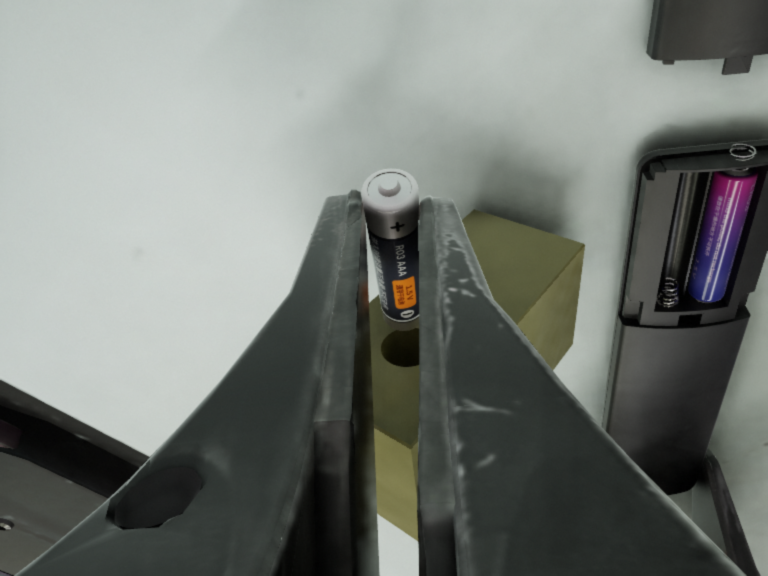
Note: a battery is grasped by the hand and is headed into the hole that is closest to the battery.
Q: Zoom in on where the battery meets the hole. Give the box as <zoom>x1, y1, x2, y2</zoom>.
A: <zoom>310, 130, 580, 400</zoom>
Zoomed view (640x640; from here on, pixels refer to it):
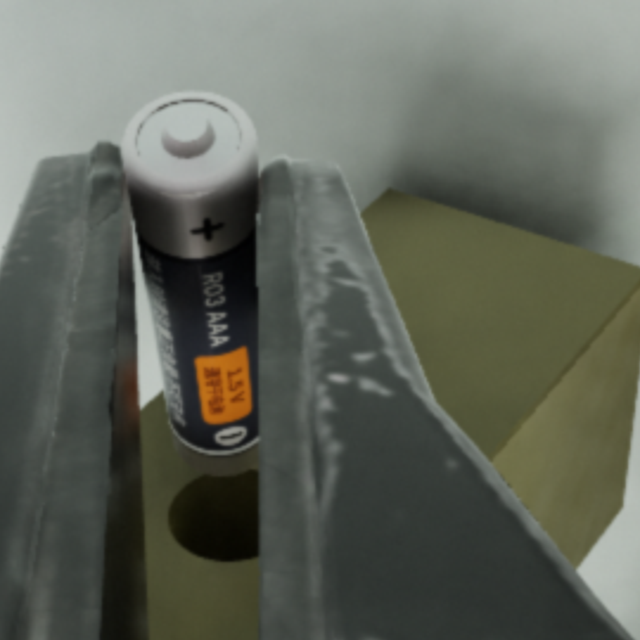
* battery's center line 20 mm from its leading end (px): (209, 315)
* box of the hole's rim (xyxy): [167, 468, 297, 561]
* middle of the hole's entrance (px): (232, 513)
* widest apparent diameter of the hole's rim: 131 px
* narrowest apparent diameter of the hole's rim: 93 px
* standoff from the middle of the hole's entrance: 5.3 mm
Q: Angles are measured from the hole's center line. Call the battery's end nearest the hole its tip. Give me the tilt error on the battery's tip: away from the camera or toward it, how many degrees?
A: Away from the camera, 17.1°
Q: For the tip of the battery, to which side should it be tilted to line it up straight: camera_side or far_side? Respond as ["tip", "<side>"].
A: ["tip", "camera_side"]
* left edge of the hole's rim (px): (167, 520)
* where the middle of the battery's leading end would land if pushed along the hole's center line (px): (228, 473)
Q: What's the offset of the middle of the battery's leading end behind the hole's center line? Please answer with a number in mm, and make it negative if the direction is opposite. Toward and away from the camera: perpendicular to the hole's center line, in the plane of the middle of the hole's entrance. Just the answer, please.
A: 5.7
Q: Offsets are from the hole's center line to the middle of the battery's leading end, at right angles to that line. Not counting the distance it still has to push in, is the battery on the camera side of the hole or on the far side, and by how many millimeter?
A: On the far side, 5.7 mm.
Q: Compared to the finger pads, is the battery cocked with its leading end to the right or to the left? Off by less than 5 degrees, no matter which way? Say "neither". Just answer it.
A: neither
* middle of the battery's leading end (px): (223, 433)
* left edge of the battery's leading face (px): (172, 439)
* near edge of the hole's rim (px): (238, 561)
